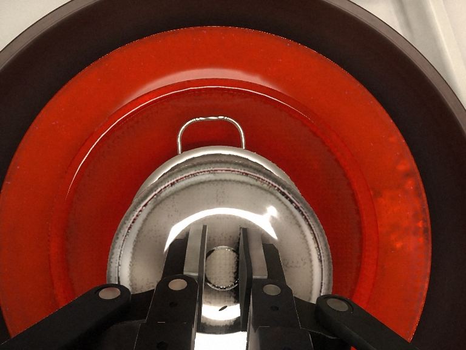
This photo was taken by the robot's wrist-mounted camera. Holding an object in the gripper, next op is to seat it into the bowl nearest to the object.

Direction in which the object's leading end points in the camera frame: [-0.06, 0.24, 0.97]
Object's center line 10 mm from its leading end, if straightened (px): (222, 271)
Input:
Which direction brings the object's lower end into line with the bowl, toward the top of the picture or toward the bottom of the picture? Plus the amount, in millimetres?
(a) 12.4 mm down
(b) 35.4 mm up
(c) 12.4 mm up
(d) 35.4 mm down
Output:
c
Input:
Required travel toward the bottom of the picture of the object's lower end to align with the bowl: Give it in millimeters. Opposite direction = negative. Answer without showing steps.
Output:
-12.4
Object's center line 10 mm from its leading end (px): (222, 268)
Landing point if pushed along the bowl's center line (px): (220, 263)
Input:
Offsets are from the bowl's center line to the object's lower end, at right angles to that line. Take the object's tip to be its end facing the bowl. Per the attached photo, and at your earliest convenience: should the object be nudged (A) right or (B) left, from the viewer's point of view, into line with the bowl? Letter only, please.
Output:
B
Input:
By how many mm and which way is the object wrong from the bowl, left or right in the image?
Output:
1.5 mm right
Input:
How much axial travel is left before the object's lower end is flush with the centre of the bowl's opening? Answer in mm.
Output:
Hard to tell from nearly end-on: probably 13 to 35 mm. A look from the side would settle it.
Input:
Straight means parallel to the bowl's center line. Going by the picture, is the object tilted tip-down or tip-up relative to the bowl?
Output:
tip-down
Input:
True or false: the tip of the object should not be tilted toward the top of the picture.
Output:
False
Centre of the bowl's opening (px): (217, 238)
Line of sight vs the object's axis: 2°
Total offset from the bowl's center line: 12.5 mm
